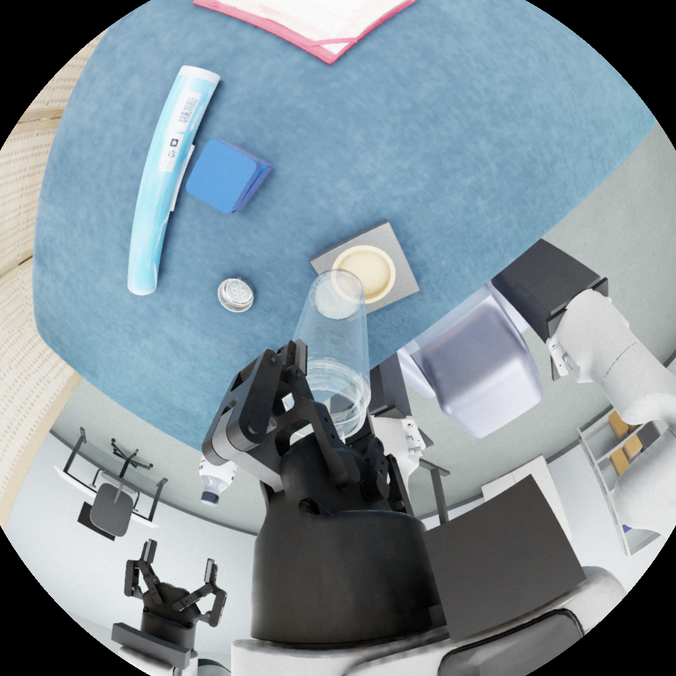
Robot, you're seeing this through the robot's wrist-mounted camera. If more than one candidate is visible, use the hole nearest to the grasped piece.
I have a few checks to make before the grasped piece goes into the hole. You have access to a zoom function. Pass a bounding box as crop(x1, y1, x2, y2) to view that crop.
crop(230, 190, 460, 420)
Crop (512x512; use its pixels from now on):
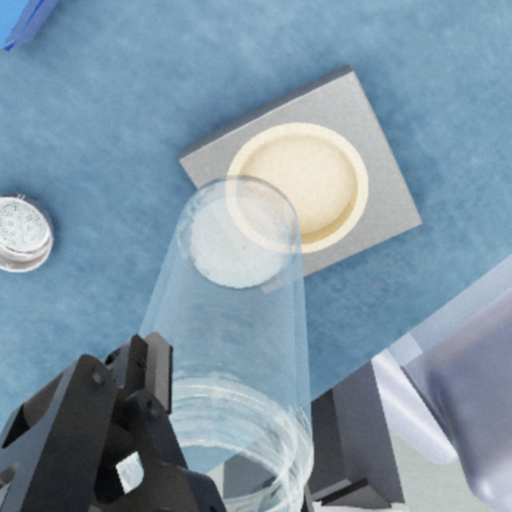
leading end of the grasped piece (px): (239, 230)
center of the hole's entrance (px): (297, 191)
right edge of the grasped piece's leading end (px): (299, 226)
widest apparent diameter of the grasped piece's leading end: 119 px
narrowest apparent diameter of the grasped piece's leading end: 106 px
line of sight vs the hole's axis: 24.4°
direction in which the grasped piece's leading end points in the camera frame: [0.05, -0.57, 0.82]
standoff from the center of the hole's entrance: 7.0 mm
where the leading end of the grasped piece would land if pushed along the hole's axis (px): (239, 224)
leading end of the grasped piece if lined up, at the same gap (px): (298, 196)
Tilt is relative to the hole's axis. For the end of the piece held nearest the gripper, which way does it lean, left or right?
left
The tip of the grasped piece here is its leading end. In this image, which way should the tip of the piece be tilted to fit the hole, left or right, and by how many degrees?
Left, 2.8 degrees
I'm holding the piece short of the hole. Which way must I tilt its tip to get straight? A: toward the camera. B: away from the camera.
A
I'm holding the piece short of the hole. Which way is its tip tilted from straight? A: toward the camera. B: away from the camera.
B
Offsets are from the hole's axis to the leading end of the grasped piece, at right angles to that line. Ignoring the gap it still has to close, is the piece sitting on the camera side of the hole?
No
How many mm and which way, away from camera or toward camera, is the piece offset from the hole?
17.3 mm away from the camera.
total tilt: 3.6°
